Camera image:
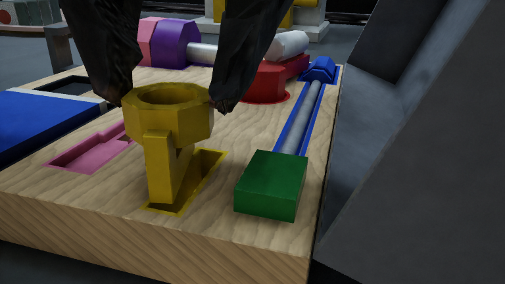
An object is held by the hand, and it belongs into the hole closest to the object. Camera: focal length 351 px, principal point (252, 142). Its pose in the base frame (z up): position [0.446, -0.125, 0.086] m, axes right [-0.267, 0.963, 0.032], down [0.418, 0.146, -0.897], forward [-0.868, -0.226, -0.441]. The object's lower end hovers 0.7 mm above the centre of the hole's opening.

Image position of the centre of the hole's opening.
(190, 176)
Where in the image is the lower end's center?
(175, 172)
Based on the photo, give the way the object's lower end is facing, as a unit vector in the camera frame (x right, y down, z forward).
[-0.03, 0.90, 0.44]
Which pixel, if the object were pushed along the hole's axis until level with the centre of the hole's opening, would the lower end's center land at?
(175, 174)
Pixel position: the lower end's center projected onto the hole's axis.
(190, 174)
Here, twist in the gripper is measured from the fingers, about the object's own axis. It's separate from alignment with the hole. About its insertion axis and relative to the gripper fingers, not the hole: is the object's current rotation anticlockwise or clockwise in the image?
anticlockwise
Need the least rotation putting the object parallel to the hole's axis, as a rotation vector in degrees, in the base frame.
[0, 0, 0]
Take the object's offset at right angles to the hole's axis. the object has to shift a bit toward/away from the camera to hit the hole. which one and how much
toward, 2.1 mm
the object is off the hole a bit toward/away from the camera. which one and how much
away, 2.1 mm
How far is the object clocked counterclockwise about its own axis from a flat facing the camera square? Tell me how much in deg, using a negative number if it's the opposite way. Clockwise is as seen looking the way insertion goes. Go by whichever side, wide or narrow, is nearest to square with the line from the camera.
-15
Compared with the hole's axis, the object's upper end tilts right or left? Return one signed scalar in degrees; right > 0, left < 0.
0
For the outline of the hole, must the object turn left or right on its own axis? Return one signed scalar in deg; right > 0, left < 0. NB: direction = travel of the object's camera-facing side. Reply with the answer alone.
-14
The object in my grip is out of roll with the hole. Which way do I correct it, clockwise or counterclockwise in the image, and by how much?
Clockwise, by 14°.
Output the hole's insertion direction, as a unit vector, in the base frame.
[0.00, 0.00, -1.00]
